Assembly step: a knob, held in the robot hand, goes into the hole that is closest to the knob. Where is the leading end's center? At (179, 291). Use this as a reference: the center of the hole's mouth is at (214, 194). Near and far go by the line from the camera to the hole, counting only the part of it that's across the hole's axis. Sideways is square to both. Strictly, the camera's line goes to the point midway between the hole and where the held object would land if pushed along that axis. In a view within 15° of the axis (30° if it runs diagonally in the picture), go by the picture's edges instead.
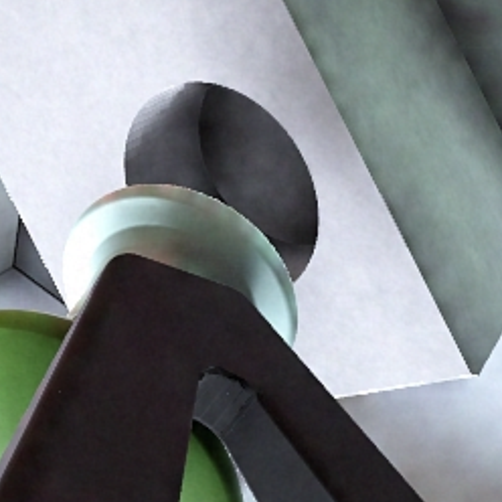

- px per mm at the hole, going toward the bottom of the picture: 7.0
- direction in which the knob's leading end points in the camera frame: [0.34, -0.40, 0.85]
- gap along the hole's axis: 16 mm
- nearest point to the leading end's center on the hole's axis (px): (142, 241)
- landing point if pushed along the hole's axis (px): (247, 238)
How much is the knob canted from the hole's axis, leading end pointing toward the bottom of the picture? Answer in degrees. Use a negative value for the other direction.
-13
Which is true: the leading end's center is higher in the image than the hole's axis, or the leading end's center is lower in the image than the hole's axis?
lower
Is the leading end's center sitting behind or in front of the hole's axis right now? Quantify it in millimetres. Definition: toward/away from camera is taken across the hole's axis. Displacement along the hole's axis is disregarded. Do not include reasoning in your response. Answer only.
0 mm
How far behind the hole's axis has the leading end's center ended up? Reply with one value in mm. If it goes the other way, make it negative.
0
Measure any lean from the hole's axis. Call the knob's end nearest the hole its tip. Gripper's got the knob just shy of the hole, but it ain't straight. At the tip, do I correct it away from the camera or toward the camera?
Toward
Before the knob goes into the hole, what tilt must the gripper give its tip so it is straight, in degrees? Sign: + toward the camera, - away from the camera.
+8°
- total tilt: 15 deg
